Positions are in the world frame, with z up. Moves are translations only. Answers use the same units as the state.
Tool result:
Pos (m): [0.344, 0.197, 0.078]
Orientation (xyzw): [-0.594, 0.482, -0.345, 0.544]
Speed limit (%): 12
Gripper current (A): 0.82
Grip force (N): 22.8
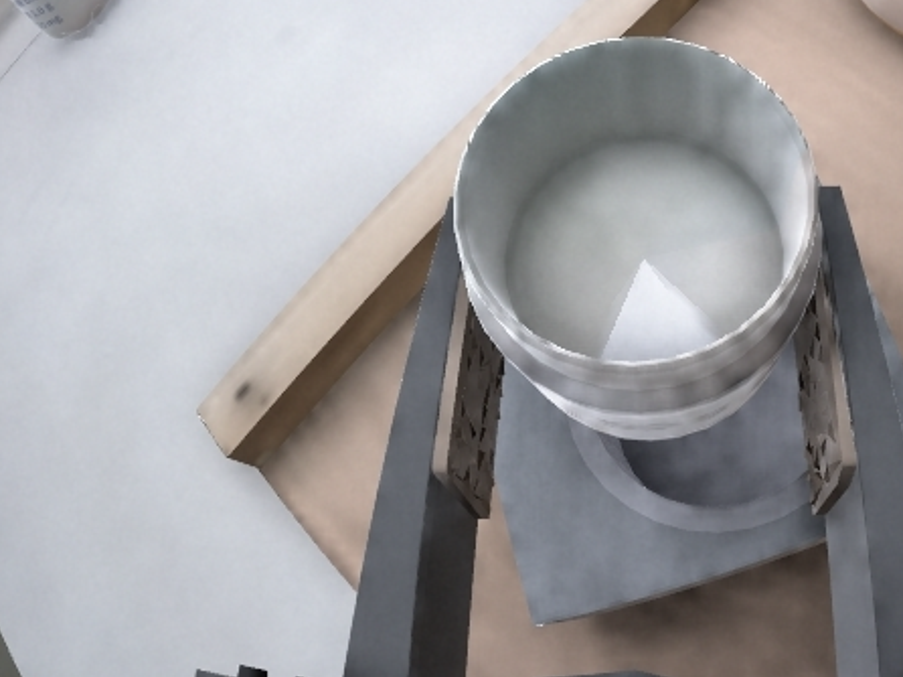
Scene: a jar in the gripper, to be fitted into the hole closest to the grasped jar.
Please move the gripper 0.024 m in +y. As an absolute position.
[0.344, 0.221, 0.078]

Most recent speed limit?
12%
